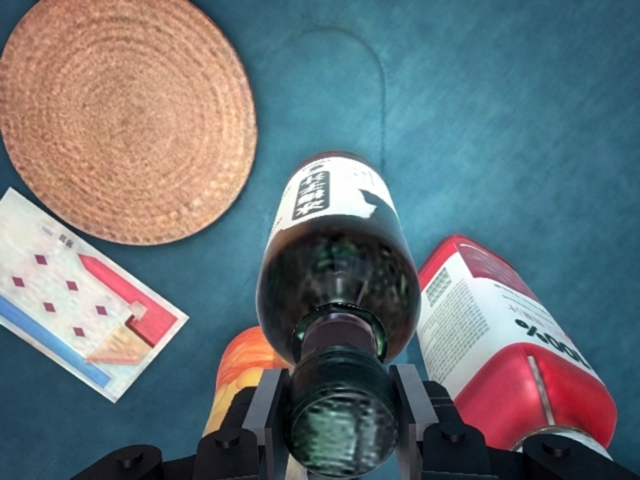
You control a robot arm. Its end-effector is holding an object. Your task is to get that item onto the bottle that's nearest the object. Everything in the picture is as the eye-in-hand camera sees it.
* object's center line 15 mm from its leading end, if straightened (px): (340, 426)
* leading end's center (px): (339, 390)
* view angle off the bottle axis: 35°

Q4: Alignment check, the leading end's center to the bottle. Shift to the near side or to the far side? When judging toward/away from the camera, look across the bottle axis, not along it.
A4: far side

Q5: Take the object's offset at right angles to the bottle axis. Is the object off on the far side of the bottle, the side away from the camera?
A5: No

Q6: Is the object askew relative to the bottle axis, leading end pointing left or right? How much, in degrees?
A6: 0°
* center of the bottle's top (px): (339, 376)

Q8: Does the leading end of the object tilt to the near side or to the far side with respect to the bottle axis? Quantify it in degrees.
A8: 0°
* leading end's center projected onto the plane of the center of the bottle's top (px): (338, 367)
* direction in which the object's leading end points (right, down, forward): [0.01, -0.35, 0.94]
